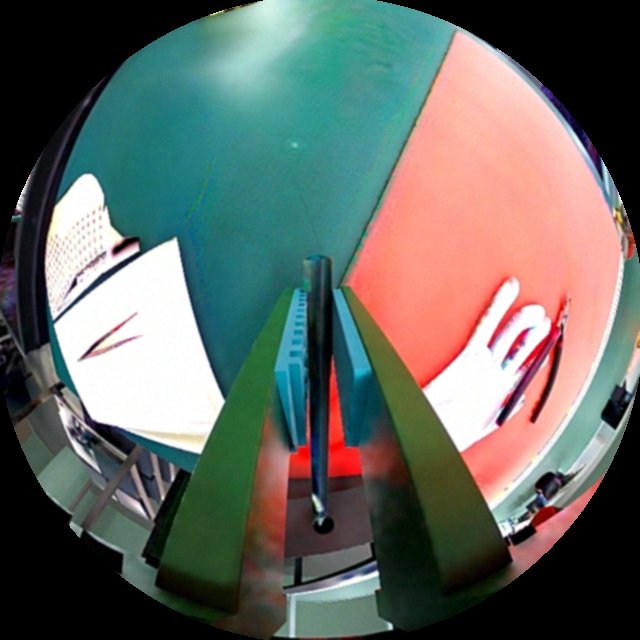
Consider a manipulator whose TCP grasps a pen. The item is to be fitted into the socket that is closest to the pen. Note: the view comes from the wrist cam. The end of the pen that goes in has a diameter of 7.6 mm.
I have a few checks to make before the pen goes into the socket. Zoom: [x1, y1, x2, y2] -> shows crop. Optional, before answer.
[260, 480, 360, 580]
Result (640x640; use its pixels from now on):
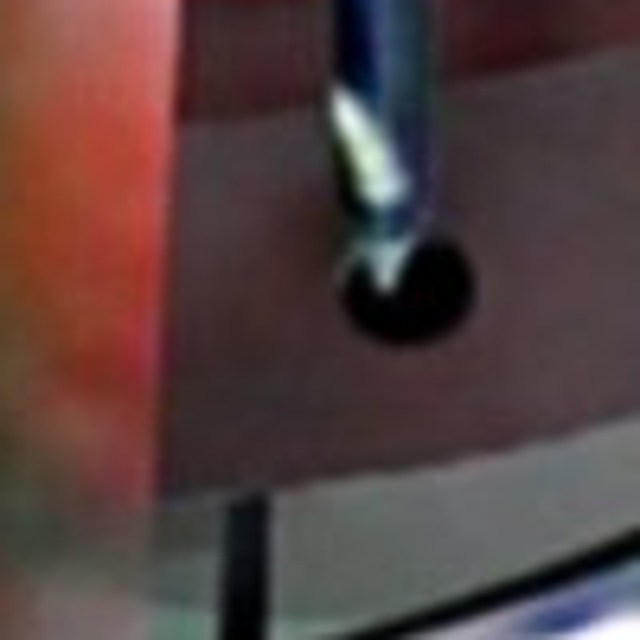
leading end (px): (384, 284)
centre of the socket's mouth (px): (405, 285)
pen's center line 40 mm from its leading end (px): (382, 41)
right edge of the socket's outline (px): (475, 284)
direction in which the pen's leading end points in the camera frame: [0.00, 0.99, 0.14]
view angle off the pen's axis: 29.7°
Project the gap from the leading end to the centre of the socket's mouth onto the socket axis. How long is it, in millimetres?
Can't tell exactly from nearly end-on: roughly 0 to 15 mm. A side view would settle it.
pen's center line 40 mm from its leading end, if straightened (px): (382, 245)
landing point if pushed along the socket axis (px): (384, 287)
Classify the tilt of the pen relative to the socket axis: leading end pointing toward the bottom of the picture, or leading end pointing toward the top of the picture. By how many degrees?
down, 25.4°
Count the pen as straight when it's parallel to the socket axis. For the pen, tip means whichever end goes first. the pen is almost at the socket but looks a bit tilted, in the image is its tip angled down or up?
its tip is angled down.
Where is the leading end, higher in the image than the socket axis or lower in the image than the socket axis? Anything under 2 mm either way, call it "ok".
ok
